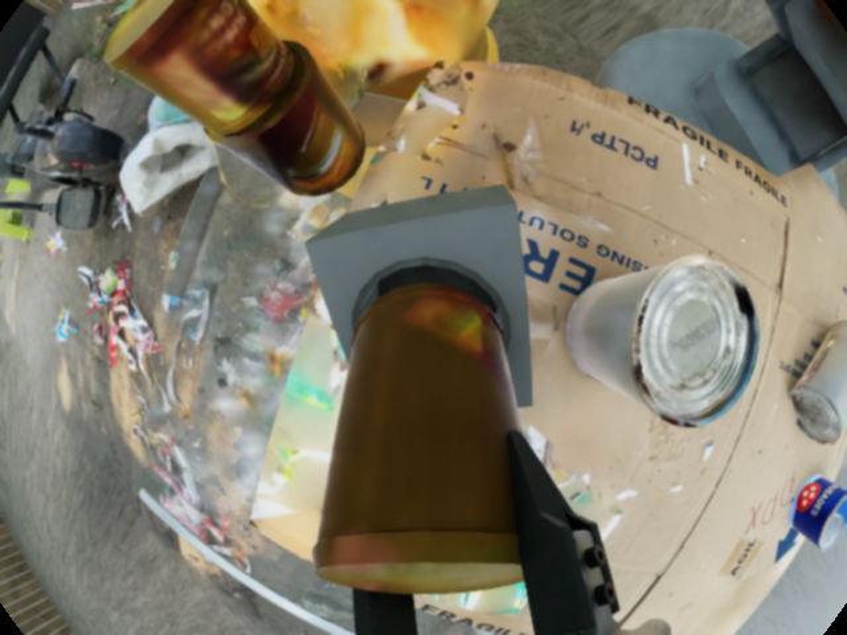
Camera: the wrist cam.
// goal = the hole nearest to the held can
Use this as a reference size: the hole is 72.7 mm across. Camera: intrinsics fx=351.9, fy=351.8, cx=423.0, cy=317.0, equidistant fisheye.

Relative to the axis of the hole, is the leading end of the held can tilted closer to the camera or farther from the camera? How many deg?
Closer, 8°
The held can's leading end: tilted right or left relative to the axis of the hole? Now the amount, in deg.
Left, 9°
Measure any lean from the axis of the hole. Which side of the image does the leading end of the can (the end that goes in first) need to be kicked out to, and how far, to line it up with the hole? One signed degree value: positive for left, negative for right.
-9°
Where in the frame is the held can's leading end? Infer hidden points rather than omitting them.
[428, 344]
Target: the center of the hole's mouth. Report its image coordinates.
[430, 334]
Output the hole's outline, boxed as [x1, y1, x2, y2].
[359, 265, 503, 390]
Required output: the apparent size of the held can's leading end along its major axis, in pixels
145 px
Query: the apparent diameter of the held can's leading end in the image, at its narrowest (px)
108 px
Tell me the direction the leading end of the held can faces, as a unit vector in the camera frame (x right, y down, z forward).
[0.00, -0.62, 0.78]
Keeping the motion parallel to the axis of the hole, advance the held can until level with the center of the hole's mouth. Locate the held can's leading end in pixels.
[430, 335]
